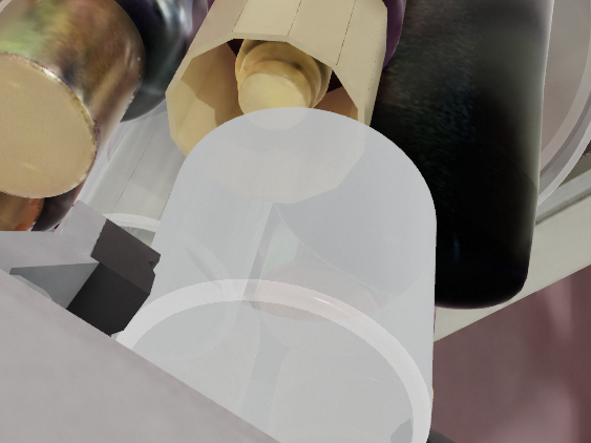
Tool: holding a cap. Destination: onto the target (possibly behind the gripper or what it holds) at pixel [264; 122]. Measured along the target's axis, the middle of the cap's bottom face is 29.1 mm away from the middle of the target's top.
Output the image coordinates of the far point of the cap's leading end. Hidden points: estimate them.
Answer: [270, 313]
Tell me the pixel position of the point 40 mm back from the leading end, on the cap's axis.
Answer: [268, 381]
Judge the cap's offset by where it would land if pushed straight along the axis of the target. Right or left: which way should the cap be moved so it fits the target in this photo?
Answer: left
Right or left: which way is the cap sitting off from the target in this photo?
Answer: right
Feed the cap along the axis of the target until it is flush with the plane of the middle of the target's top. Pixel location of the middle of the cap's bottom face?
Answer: [326, 133]
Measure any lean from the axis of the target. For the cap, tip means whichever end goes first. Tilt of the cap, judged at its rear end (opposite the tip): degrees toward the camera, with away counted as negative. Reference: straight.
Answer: 3°
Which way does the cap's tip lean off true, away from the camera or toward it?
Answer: Away
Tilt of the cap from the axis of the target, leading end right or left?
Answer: Left
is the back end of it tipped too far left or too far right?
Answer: right
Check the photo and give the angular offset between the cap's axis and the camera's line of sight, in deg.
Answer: 38 degrees
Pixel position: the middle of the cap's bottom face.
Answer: [302, 221]
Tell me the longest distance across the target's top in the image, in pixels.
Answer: 203 px
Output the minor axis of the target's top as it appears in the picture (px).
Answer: 164 px
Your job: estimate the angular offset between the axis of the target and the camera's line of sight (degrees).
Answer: 36 degrees
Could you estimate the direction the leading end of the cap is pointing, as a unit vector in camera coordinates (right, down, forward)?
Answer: [0.14, -0.56, 0.82]
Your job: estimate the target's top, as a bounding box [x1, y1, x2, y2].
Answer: [167, 33, 365, 202]
